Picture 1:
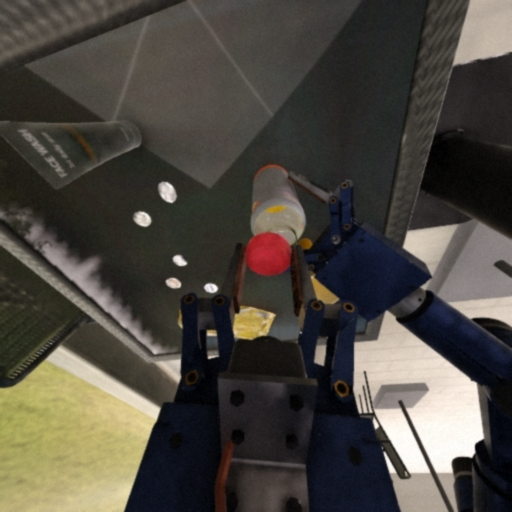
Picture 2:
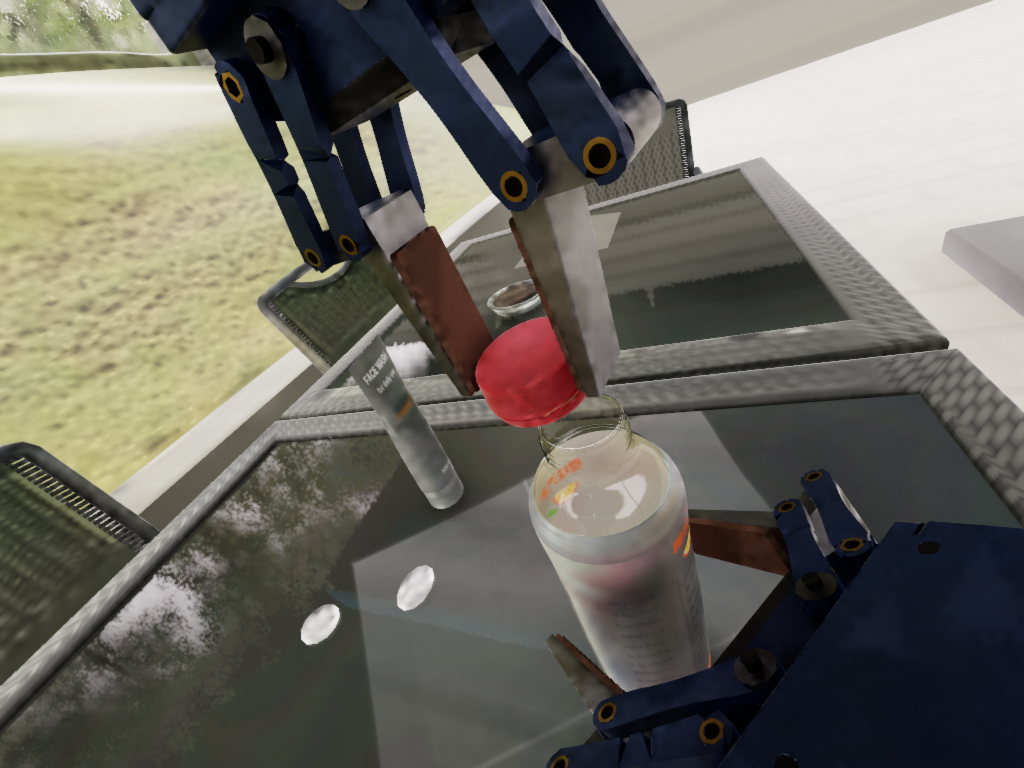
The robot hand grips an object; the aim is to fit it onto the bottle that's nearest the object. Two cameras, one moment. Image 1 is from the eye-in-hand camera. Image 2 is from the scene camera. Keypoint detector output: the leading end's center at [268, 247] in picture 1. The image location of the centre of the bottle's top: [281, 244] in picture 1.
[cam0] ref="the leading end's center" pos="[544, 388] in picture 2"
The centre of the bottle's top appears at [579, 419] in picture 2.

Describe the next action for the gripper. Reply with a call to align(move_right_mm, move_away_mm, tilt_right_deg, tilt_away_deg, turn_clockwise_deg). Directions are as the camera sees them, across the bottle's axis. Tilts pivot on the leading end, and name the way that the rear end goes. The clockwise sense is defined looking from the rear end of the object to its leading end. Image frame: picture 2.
align(8.0, -9.9, 8, 6, 0)
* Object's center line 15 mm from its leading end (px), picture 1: [268, 260]
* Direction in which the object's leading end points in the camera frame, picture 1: [0.06, -0.73, 0.68]
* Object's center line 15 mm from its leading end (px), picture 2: [527, 357]
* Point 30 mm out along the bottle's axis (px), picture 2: [556, 345]
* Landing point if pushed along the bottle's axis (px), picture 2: [552, 410]
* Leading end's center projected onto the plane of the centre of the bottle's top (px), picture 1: [268, 241]
